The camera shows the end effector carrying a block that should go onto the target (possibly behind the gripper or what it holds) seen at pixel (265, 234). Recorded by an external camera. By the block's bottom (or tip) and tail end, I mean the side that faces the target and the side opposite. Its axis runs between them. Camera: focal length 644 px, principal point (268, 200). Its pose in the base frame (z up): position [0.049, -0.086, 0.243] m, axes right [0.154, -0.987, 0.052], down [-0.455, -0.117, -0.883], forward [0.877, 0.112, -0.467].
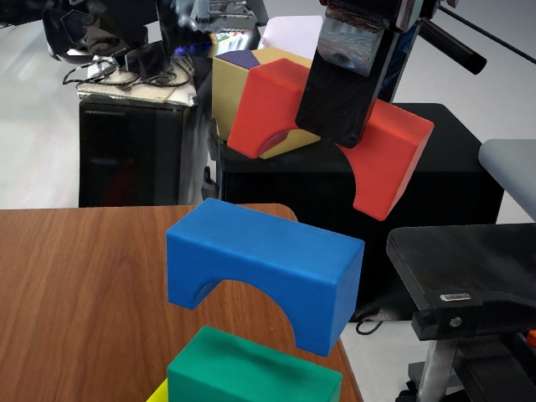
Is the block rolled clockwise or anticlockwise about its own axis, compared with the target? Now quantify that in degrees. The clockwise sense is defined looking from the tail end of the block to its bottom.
anticlockwise, 0.8°

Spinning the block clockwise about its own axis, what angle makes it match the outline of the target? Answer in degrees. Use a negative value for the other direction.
+0.8

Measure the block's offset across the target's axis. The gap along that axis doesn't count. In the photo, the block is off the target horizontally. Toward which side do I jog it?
The left side

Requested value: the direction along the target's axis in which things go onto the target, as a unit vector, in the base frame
[0.00, 0.00, -1.00]

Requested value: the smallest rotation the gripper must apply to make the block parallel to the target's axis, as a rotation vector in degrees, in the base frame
[-14, -2, 0]

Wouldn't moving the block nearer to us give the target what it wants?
Yes

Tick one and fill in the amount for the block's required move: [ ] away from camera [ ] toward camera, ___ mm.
Toward camera, 25.7 mm

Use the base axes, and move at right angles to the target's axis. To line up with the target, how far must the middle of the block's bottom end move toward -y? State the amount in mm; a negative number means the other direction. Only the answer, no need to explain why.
-13.2

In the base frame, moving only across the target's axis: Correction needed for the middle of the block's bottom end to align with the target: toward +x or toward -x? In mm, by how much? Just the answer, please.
-x, 26.9 mm

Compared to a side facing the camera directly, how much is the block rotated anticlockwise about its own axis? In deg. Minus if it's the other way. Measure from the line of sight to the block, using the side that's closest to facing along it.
-12.3
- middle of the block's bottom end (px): (315, 171)
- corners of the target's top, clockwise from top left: (163, 230), (207, 195), (366, 239), (336, 283)
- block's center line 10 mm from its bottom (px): (325, 146)
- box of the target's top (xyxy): [163, 195, 366, 283]
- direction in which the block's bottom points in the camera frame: [-0.30, 0.84, 0.45]
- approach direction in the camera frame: [-0.05, 0.88, 0.47]
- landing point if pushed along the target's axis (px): (312, 202)
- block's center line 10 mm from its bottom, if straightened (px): (318, 145)
